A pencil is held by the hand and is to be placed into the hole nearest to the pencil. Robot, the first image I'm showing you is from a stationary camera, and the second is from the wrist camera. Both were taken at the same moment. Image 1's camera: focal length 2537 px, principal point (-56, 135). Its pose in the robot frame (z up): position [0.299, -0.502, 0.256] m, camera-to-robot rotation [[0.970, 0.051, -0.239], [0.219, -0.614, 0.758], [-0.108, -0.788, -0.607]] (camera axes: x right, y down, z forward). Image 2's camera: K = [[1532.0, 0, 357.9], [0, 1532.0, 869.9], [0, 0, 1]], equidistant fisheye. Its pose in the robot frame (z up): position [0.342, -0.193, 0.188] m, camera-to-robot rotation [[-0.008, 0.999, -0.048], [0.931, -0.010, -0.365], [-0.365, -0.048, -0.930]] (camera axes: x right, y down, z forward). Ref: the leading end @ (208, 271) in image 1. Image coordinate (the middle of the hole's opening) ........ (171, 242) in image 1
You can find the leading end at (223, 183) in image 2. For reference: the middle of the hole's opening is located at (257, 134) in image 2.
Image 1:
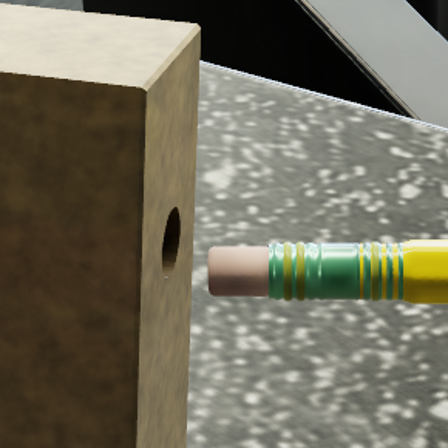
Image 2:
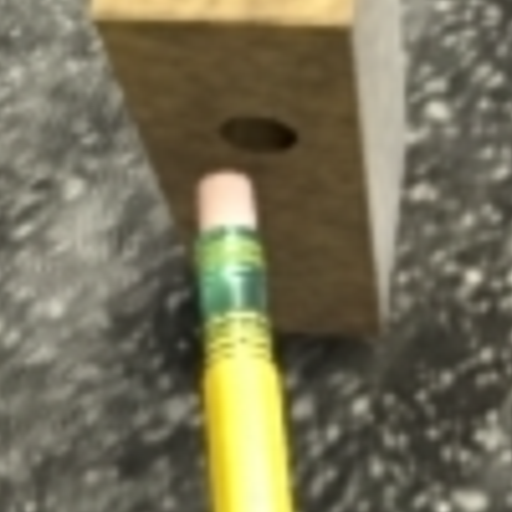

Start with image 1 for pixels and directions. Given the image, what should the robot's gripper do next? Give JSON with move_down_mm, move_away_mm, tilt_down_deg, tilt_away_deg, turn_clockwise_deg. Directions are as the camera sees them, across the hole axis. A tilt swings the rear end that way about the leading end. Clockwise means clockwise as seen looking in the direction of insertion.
{"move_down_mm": -3.0, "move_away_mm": 2.4, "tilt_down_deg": 8, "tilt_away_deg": -10, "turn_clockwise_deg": 0}
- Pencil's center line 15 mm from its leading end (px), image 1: (330, 271)
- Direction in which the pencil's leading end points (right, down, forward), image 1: [-0.99, 0.01, 0.14]
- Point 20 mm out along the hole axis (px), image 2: (235, 292)
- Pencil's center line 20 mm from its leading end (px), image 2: (236, 338)
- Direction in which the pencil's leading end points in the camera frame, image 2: [-0.10, -0.99, 0.07]
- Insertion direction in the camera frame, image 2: [0.11, -0.99, 0.01]
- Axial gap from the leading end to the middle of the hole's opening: 6 mm
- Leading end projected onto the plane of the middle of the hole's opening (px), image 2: (230, 140)
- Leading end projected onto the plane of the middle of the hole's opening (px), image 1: (163, 265)

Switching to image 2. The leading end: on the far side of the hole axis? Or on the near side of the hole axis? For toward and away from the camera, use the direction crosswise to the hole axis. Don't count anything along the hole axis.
Far side
